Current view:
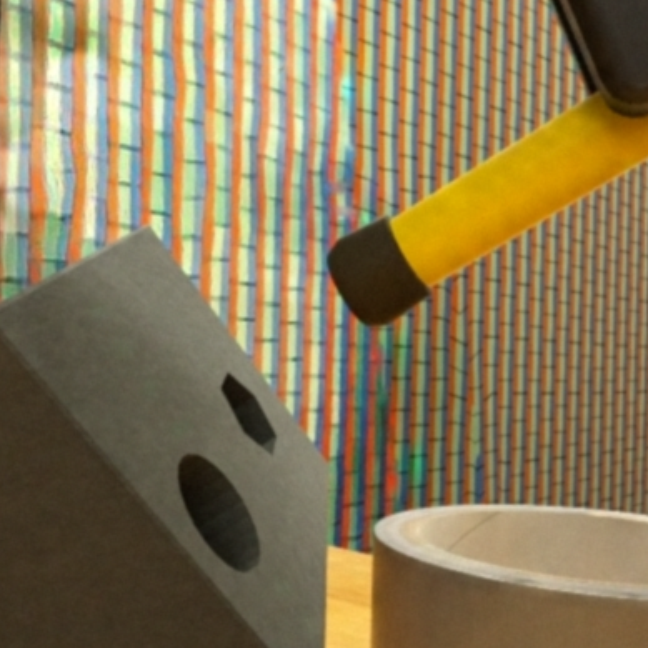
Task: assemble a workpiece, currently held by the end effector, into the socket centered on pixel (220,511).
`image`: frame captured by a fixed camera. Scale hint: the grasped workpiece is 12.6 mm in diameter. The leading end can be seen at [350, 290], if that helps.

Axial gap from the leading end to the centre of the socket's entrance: 32.4 mm
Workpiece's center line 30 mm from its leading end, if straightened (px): [562, 148]
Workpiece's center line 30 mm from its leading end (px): [573, 155]
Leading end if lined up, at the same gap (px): [417, 389]
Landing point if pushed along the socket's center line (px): [154, 421]
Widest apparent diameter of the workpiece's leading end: 95 px
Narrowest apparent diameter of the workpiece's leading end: 25 px
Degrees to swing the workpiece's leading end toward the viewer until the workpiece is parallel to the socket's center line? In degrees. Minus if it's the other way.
9
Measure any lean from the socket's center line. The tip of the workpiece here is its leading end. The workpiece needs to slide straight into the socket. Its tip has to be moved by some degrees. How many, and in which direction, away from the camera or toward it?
9 degrees, toward the camera.
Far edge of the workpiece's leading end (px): [362, 287]
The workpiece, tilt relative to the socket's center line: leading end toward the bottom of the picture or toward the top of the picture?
Up
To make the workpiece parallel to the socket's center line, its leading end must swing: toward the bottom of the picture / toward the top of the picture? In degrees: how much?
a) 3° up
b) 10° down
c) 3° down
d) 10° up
c
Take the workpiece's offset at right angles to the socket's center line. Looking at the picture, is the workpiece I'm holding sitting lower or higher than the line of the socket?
higher
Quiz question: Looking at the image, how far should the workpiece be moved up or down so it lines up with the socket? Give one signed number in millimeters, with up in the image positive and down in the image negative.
-15.5 mm
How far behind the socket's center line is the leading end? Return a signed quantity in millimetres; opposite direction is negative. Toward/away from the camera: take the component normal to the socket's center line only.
-2.5
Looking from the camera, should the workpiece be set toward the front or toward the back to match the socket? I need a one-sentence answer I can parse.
It should be set toward the back.
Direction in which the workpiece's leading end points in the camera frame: [-0.80, 0.46, 0.38]
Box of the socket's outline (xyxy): [177, 453, 260, 573]
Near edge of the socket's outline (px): [198, 532]
